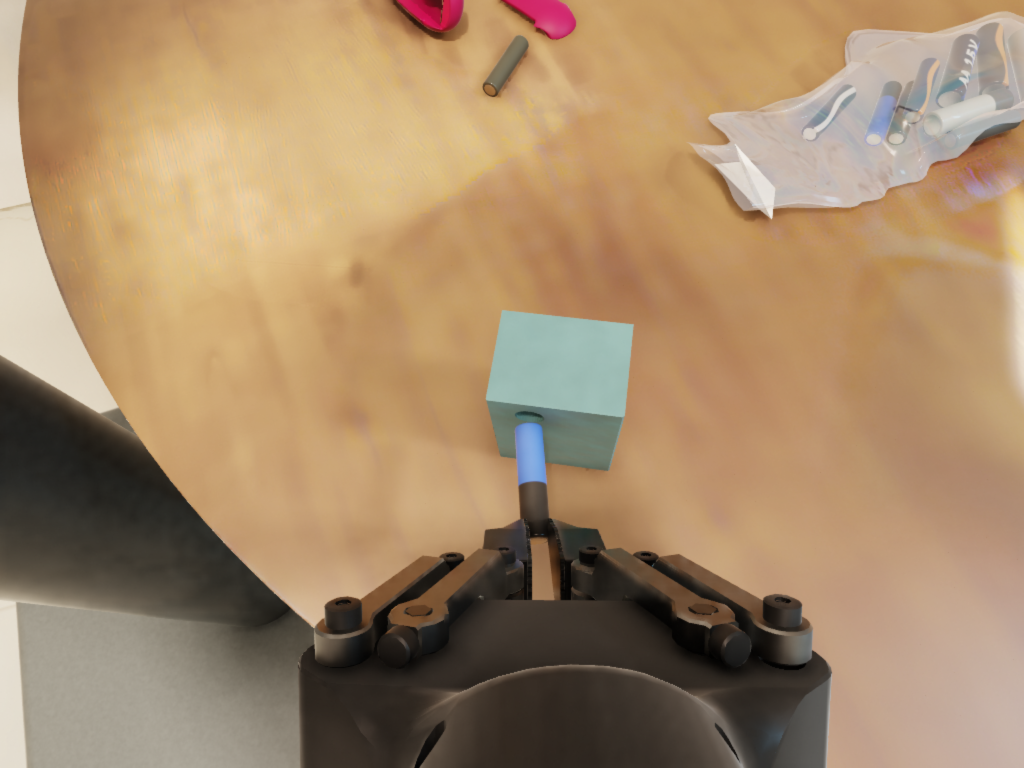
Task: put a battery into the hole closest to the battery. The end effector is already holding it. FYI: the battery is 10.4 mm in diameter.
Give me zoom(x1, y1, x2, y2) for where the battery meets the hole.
zoom(460, 400, 590, 530)
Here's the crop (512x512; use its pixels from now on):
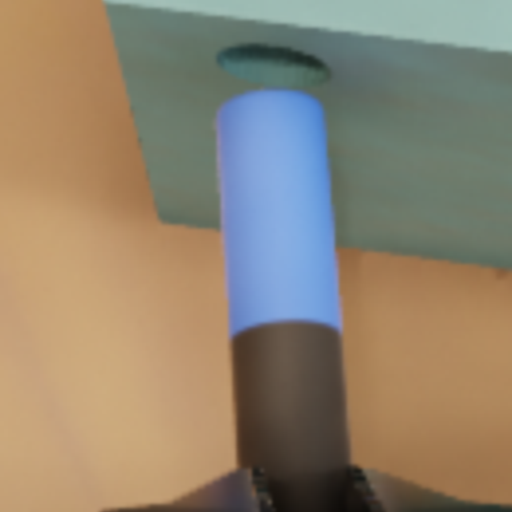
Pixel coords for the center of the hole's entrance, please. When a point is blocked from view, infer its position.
[274, 66]
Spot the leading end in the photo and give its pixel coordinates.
[268, 101]
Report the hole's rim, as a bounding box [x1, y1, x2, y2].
[216, 44, 332, 87]
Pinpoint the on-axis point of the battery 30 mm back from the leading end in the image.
[290, 399]
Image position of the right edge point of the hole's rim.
[332, 75]
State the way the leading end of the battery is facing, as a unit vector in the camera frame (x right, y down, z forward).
[-0.05, -0.87, 0.49]
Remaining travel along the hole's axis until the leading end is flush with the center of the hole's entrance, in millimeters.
3.5 mm
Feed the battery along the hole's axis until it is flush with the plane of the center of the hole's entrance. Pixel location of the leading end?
[273, 67]
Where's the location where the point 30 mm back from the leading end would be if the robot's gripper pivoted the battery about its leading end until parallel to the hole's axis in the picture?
[220, 407]
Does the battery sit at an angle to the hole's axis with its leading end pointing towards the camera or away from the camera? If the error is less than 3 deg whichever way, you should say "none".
away
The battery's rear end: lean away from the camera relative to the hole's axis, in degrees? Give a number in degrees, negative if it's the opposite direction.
-7.4
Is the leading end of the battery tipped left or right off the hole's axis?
left
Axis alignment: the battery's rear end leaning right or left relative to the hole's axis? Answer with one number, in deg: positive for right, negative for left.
11.7
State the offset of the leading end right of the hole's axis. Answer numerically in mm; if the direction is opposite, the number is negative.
0.0
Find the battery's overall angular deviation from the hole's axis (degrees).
13.8 deg
